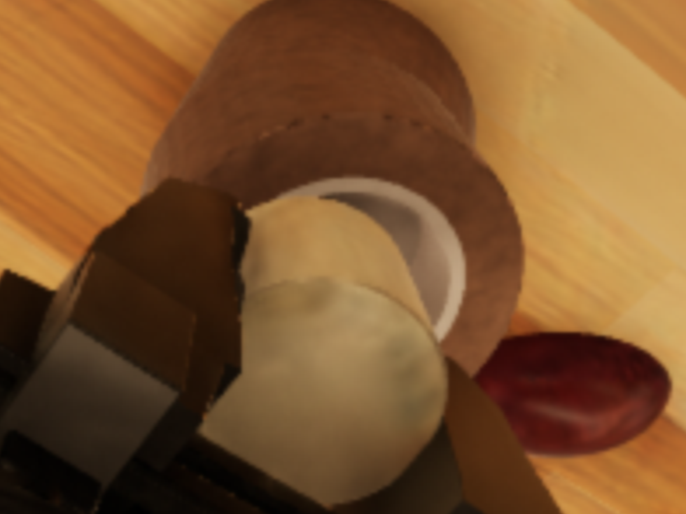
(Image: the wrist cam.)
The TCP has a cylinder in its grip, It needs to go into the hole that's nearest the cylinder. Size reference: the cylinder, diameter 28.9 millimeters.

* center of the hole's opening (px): (340, 293)
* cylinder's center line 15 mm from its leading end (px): (308, 343)
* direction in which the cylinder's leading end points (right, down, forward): [-0.07, -0.15, 0.99]
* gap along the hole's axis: 16 mm
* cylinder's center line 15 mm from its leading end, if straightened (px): (320, 361)
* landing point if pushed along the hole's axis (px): (284, 240)
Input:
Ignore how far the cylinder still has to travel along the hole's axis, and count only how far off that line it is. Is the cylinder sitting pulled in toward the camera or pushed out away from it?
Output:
Pulled in toward the camera, 12 mm.
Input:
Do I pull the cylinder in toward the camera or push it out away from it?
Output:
Push it out away from the camera, 12 mm.
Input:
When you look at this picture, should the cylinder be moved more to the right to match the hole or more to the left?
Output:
right
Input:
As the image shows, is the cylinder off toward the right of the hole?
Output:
No
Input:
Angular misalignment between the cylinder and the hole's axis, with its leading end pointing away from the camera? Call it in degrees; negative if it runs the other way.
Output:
11
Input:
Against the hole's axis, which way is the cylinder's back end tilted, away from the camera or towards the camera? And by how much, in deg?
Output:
11° towards
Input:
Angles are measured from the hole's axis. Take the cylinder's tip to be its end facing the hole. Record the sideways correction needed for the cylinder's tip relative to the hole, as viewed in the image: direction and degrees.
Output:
Left, 3°
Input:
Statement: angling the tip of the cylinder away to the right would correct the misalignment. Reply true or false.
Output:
false
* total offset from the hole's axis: 13 mm
